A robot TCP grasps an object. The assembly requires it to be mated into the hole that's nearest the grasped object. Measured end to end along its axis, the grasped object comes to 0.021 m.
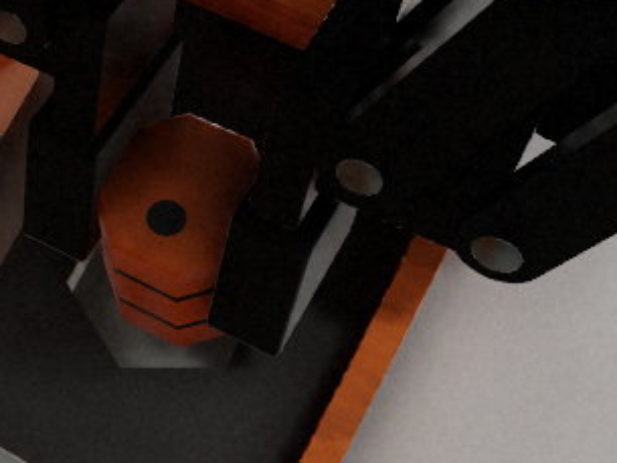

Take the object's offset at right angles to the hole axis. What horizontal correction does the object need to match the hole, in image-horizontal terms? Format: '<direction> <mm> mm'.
left 1.8 mm
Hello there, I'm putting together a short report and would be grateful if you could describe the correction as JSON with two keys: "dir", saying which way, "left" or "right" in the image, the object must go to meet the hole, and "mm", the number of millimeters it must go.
{"dir": "left", "mm": 1.8}
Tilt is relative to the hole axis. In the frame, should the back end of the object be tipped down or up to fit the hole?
down
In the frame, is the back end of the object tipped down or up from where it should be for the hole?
up
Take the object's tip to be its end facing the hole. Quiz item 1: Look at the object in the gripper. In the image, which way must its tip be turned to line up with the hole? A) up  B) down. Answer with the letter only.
A
